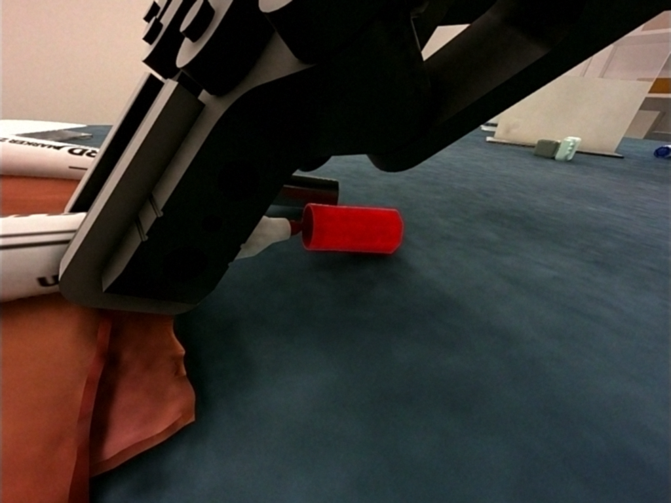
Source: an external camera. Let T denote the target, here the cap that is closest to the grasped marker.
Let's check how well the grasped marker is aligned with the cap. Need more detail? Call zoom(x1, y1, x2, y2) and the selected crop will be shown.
zoom(260, 180, 360, 280)
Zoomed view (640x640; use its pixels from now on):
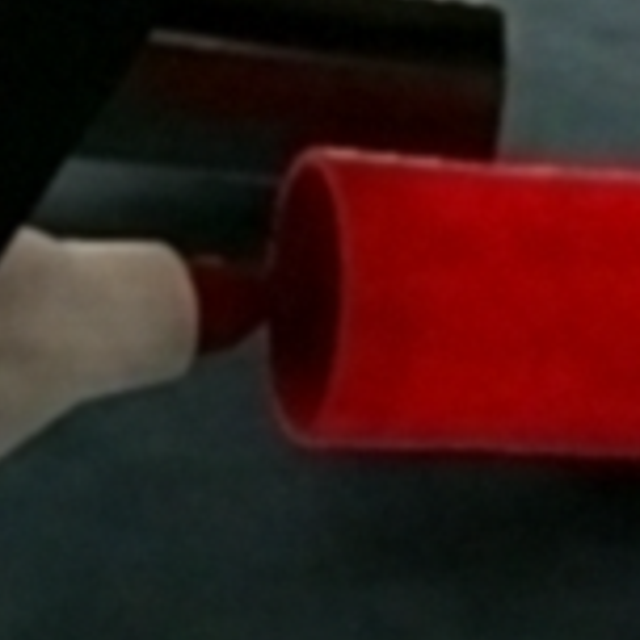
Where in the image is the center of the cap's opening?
(302, 296)
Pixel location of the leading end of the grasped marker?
(269, 300)
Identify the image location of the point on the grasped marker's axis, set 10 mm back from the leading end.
(84, 319)
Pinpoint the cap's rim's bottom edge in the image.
(296, 427)
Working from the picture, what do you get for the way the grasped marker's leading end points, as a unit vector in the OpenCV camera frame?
[0.75, -0.15, 0.64]
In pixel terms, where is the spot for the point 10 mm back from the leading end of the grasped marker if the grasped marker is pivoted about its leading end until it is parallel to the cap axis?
(61, 289)
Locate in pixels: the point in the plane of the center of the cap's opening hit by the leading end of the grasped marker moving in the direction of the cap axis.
(302, 302)
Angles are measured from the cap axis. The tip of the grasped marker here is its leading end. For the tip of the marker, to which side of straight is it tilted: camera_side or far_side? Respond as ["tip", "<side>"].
["tip", "far_side"]
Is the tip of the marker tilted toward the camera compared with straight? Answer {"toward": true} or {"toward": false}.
{"toward": false}
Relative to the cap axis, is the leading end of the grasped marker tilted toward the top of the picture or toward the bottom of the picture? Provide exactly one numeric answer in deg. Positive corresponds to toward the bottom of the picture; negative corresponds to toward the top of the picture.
-8
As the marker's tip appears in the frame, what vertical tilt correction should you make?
Tip tilted down
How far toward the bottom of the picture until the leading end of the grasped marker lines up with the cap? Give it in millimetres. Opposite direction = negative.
-0.3
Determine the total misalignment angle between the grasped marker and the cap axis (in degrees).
21
